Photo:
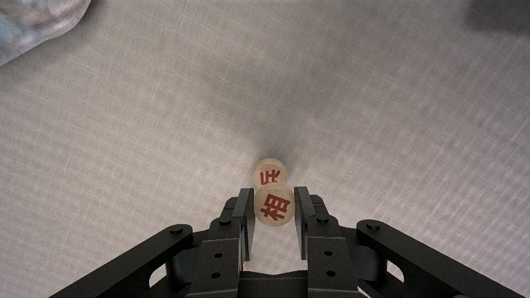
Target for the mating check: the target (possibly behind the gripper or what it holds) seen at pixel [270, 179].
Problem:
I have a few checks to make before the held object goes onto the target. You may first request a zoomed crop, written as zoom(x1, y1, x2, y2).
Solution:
zoom(230, 140, 330, 240)
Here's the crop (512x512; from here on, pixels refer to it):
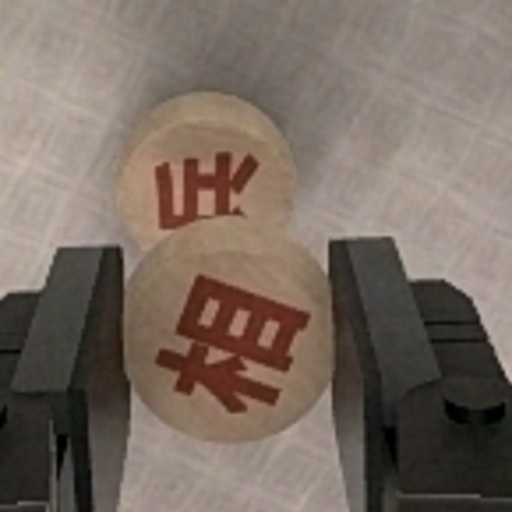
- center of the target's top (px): (206, 200)
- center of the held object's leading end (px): (228, 309)
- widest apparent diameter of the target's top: 173 px
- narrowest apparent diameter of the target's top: 156 px
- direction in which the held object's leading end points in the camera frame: [0.03, -0.22, 0.98]
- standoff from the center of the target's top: 29 mm
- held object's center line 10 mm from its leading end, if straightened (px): (230, 356)
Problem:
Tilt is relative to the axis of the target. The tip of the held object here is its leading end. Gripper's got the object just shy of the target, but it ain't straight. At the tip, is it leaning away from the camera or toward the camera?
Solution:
Away
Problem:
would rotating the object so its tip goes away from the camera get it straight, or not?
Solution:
no
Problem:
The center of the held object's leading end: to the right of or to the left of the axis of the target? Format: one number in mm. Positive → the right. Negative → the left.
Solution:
2
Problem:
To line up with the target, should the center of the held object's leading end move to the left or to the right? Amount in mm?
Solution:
left, 2 mm
